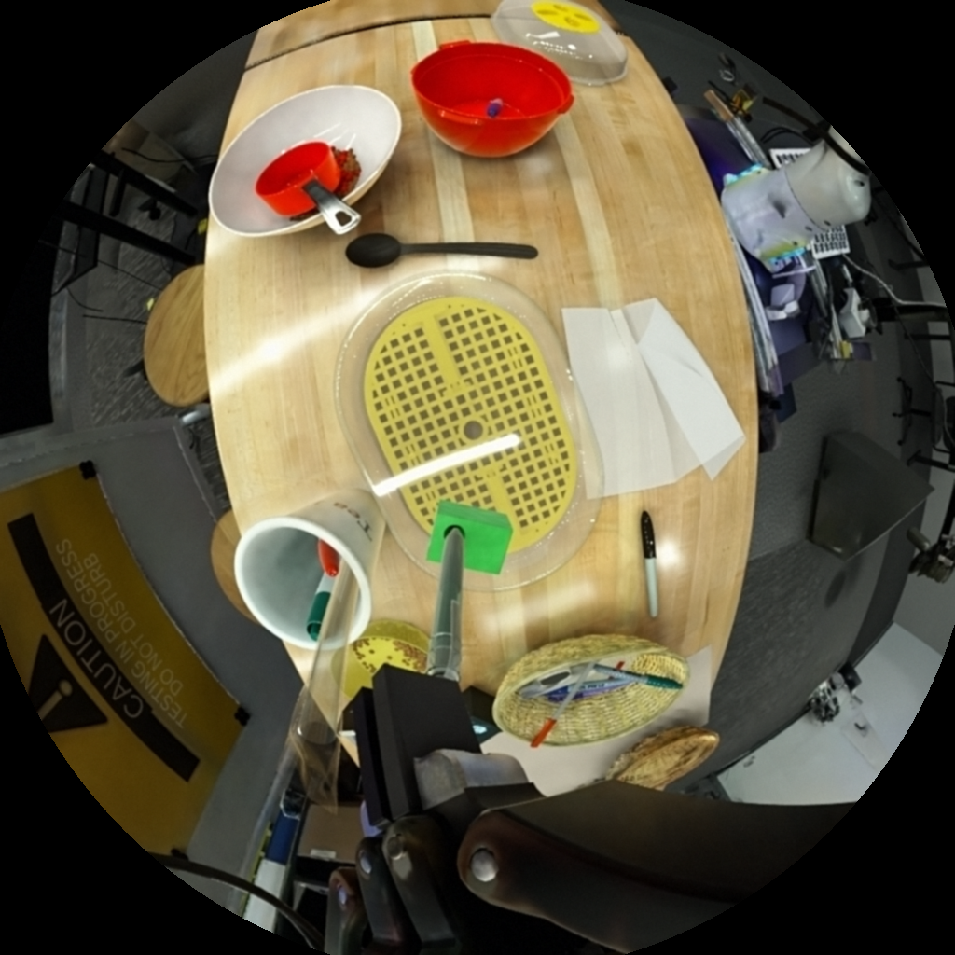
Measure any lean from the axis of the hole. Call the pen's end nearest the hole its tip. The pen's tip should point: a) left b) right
a
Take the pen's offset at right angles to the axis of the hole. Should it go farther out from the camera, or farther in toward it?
Farther out from the camera, 4.5 mm.
